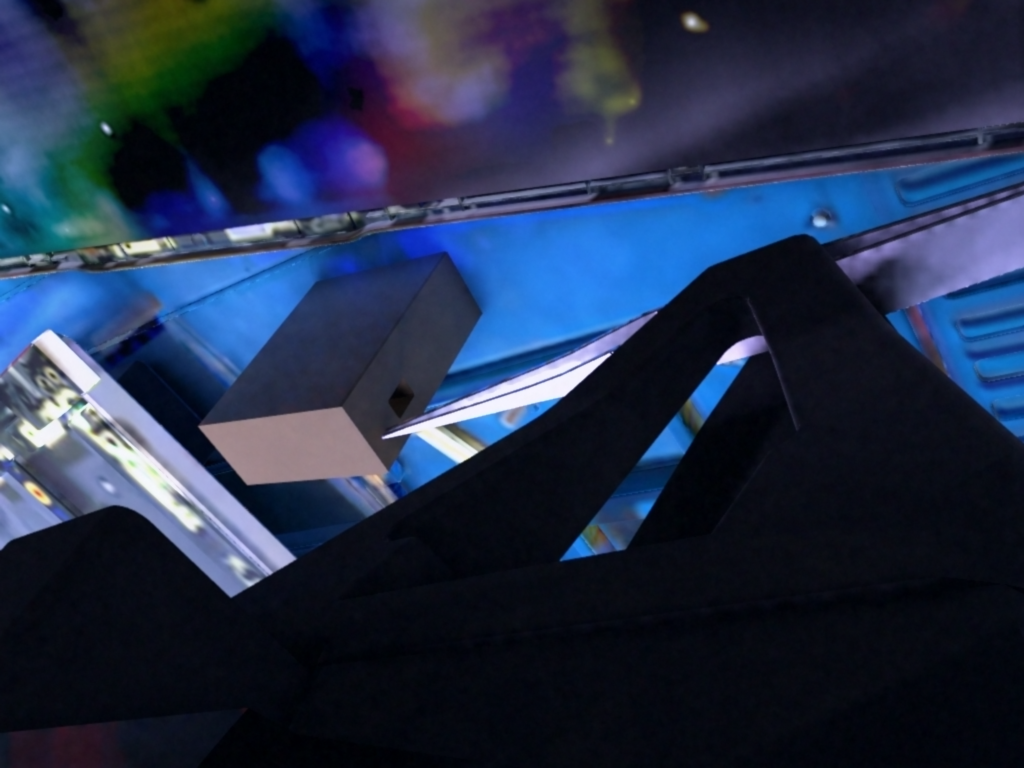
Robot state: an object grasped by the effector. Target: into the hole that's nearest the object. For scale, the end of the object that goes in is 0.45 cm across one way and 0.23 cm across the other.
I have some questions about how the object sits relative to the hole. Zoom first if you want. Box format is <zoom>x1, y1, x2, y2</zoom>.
<zoom>300, 300, 540, 540</zoom>
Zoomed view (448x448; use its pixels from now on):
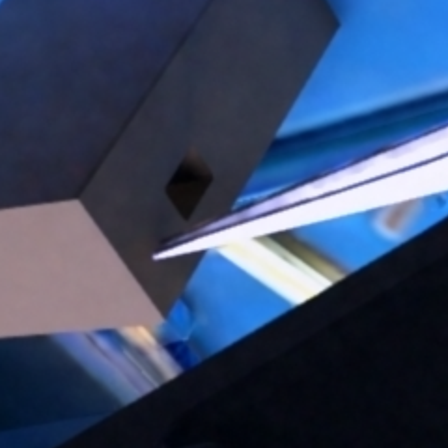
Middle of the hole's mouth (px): x=189, y=183
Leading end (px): x=159, y=249
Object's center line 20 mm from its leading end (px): x=328, y=193

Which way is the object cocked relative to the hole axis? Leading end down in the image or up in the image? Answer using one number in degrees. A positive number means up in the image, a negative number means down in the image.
-9
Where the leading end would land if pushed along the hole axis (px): x=155, y=249

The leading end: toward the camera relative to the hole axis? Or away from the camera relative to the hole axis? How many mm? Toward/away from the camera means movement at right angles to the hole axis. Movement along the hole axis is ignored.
Toward, 6 mm

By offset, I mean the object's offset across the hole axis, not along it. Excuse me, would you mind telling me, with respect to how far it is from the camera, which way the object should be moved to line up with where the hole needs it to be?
Farther from the camera
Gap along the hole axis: 0 mm

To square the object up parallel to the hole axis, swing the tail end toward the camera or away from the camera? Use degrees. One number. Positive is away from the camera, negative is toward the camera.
3
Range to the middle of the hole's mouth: 16.4 cm

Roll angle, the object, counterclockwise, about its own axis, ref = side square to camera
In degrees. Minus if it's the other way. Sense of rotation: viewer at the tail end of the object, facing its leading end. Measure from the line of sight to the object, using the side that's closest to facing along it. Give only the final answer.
30

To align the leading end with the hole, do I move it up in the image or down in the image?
Up

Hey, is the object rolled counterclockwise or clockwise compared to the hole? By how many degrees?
Clockwise, 2°
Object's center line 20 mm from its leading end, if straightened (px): x=342, y=229
